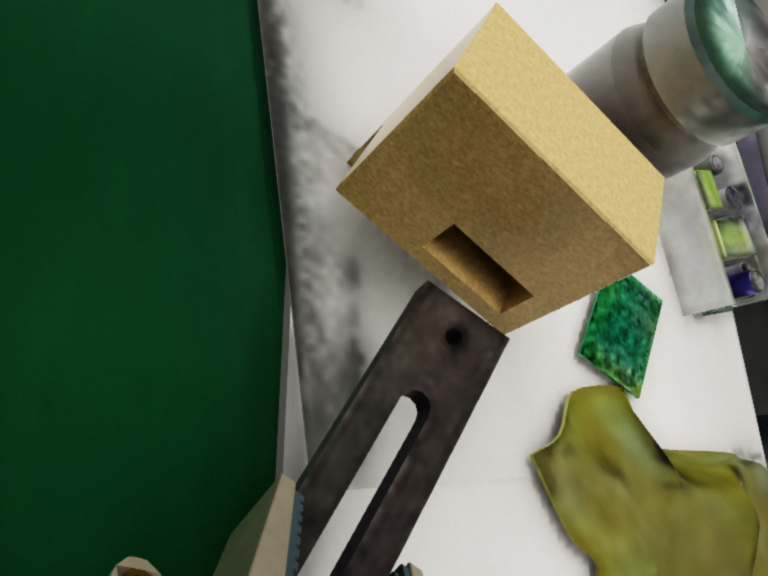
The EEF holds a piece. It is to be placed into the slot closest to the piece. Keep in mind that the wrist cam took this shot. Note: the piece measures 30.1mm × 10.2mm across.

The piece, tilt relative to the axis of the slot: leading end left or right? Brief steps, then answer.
Leading end at (461, 314)
50 mm back along its center line: (379, 459)
If it were straight, that would be at (404, 455)
The difference has a component of 22.5 px left
At about 3.91 px/mm, that's 22.5 / 3.91 = 5.8 mm
Its back end leans asin(5.8 / 50) = 7° that way, so its leading end points right
Answer: Right

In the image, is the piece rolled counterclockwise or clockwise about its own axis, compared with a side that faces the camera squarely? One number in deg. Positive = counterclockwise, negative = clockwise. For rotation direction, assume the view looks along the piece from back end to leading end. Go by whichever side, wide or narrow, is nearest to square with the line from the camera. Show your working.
Across its leading end, its midline runs from (421, 285) to (501, 342)
Square to the camera, that would run from (418, 290) to (506, 339)
So it's rolled about 13° clockwise
Answer: -13

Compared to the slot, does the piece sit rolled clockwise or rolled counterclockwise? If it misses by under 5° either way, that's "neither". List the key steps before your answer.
Across its leading end, its midline runs from (421, 285) to (501, 342)
Matched to the slot, that would run from (425, 283) to (496, 344)
So it's rolled about 10° counterclockwise
Answer: Counterclockwise

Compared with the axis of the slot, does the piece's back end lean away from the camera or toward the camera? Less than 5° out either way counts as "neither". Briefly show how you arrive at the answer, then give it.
If it were straight, the piece would be seen about 49° from end-on
It's seen about 63° from end-on
Its back end leans 63 - 49 = 14° away from the camera, so its leading end points toward the camera
Answer: Away
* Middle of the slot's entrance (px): (477, 271)

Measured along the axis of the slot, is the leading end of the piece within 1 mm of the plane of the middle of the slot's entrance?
No
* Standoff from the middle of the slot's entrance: 19.6 mm
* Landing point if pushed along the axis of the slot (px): (479, 271)
